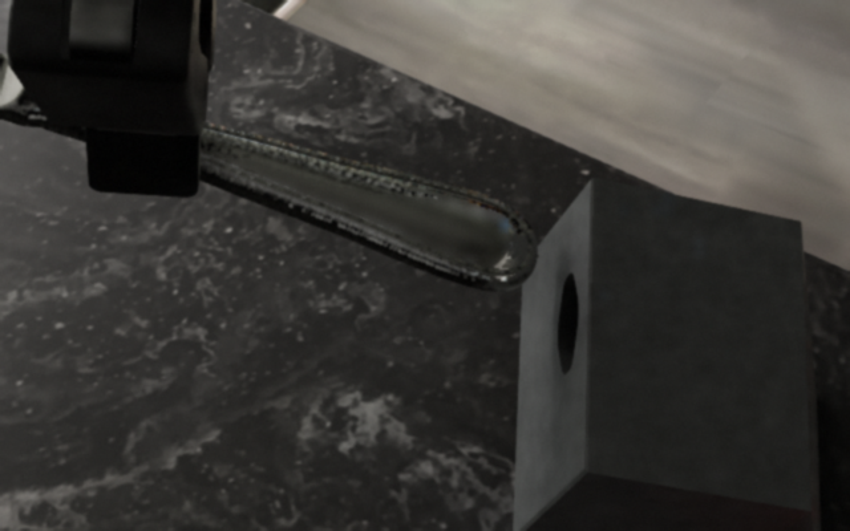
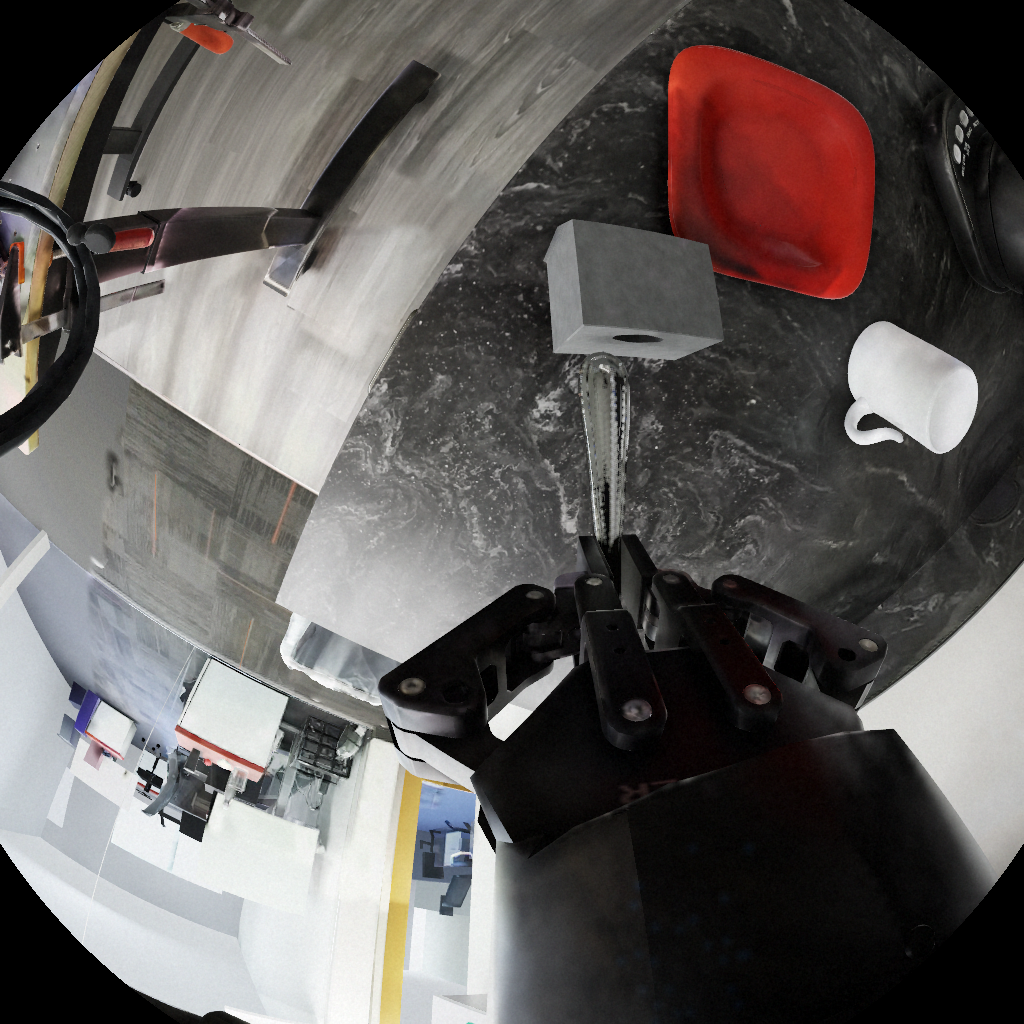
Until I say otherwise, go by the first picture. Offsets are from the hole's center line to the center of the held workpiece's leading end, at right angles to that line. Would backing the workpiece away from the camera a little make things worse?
Yes

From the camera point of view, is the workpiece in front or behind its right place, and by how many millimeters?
Behind, 11.0 mm

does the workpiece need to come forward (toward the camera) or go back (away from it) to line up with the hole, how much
forward, 11.0 mm

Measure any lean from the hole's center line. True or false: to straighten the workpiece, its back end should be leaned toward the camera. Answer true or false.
false

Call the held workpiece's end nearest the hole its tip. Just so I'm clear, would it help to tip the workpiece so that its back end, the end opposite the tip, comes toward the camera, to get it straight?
No

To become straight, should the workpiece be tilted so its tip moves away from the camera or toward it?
It should be tilted so its tip moves toward the camera.

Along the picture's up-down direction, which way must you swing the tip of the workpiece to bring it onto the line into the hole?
Upward

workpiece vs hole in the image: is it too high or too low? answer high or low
high

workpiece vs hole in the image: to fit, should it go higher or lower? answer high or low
low

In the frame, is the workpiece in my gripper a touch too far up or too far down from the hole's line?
up
